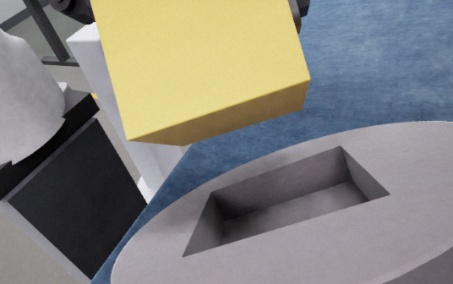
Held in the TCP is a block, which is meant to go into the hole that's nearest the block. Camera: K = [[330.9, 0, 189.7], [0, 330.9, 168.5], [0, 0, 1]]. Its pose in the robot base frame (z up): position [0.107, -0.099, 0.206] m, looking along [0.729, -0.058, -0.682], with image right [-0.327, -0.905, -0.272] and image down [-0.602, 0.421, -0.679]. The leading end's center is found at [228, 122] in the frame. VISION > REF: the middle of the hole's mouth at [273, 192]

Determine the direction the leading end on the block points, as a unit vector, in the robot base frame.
[-0.70, 0.17, -0.70]
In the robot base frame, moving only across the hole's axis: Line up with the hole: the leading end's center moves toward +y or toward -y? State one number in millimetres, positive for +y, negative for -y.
-3
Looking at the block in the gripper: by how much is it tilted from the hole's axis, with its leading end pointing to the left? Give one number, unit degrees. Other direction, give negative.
6.8
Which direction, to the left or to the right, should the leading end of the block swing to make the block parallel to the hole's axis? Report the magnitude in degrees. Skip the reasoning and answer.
6.8° right
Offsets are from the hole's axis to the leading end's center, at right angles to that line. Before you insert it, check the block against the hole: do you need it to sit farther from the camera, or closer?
Closer
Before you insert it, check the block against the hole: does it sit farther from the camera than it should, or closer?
Farther
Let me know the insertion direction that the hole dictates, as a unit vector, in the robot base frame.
[-0.55, 0.00, -0.83]
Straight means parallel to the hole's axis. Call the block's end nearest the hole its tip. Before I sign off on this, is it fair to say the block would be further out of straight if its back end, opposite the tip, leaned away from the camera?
Yes
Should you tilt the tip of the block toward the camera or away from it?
away
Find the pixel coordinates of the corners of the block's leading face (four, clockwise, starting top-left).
[126, 141], [311, 80], [302, 109], [182, 146]
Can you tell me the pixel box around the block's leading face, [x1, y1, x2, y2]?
[126, 80, 311, 146]
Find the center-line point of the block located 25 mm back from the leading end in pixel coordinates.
[213, 70]
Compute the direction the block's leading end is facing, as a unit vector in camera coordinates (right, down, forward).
[0.26, 0.96, -0.04]
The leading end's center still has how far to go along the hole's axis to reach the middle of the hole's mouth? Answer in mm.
34 mm
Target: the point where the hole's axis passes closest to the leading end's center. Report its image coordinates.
[243, 119]
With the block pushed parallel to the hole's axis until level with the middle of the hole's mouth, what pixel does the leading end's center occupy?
[255, 188]
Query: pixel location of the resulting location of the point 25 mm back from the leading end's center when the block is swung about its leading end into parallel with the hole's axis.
[206, 70]
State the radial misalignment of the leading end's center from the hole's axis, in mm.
16
